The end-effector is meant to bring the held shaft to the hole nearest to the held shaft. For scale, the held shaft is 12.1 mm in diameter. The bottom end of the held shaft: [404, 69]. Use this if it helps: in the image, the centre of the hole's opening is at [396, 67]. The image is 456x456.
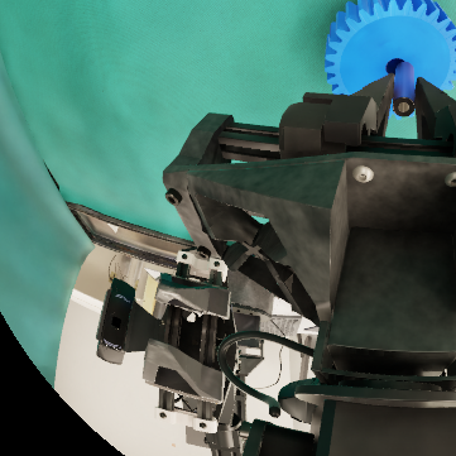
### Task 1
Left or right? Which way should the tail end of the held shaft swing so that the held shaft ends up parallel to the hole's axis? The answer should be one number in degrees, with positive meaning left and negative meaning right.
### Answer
-7
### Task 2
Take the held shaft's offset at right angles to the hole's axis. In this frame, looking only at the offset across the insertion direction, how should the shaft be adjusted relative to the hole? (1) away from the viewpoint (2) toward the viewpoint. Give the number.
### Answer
2
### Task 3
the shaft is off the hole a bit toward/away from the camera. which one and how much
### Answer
away, 1.6 mm
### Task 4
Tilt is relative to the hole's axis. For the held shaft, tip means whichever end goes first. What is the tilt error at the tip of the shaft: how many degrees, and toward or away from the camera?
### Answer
14° away from the camera
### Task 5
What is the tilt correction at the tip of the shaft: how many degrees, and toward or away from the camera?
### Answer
14° toward the camera
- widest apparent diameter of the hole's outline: 20 px
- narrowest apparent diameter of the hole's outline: 17 px
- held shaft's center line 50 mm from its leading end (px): [403, 104]
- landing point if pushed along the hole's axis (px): [404, 67]
